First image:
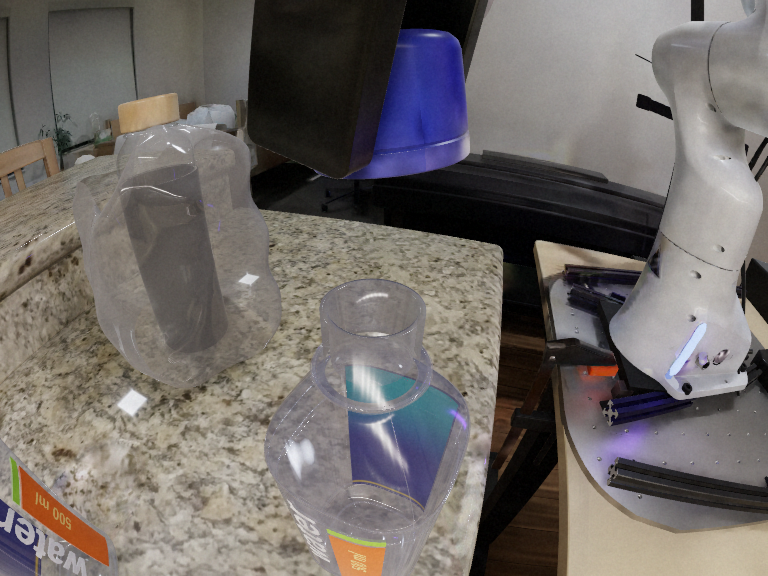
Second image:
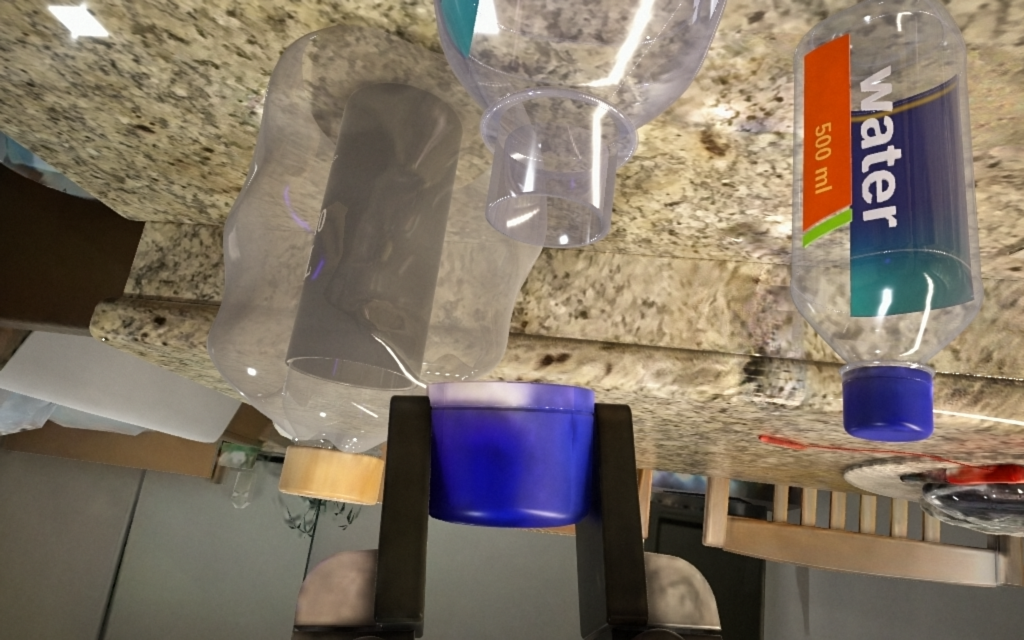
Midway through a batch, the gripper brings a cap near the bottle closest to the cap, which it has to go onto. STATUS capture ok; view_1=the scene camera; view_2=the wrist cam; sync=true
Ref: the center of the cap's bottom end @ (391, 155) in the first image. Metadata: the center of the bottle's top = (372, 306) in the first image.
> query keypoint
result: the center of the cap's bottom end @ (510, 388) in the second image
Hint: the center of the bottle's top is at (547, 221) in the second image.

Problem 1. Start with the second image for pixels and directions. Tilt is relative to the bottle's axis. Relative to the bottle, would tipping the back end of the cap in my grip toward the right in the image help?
No
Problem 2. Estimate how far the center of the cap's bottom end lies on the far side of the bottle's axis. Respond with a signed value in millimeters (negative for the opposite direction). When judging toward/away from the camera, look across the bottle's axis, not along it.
-2
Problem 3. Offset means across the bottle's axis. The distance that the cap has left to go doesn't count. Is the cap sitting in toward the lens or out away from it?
in
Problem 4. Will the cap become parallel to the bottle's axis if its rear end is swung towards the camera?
Yes
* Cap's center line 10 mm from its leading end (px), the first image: (384, 105)
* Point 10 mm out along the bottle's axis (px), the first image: (373, 269)
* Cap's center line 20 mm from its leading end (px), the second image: (506, 500)
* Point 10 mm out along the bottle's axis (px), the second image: (541, 267)
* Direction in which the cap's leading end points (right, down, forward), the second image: [0.03, -0.98, 0.18]
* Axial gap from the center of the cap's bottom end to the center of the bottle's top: 35 mm
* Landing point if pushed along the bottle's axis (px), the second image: (533, 216)
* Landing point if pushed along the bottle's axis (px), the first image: (384, 302)
